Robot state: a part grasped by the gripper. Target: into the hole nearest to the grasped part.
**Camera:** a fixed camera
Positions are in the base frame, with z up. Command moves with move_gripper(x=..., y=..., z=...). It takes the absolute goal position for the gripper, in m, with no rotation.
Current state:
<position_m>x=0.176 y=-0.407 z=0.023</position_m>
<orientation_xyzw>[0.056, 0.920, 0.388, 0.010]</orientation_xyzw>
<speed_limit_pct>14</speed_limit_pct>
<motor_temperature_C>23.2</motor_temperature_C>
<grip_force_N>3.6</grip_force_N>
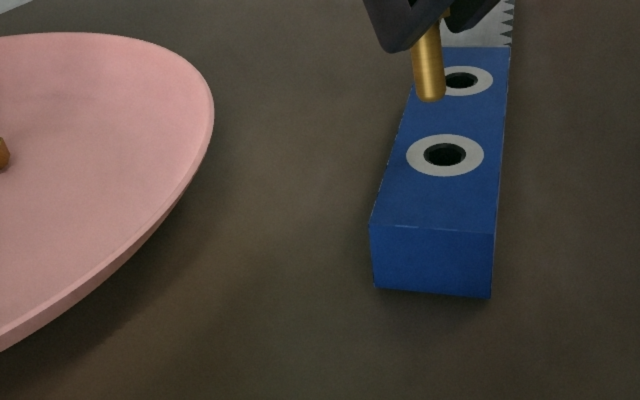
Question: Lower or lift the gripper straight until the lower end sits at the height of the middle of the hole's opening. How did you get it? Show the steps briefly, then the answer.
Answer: Now at x=0.176 y=-0.407 z=0.023
Move by x=0.000 y=0.000 z=-0.015
x: 0.176 + 0.000 = 0.176
y: -0.407 + 0.000 = -0.407
z: 0.023 - 0.015 = 0.008
Answer: move_gripper(x=0.176, y=-0.407, z=0.008)
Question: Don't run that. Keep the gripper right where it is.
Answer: move_gripper(x=0.176, y=-0.407, z=0.023)
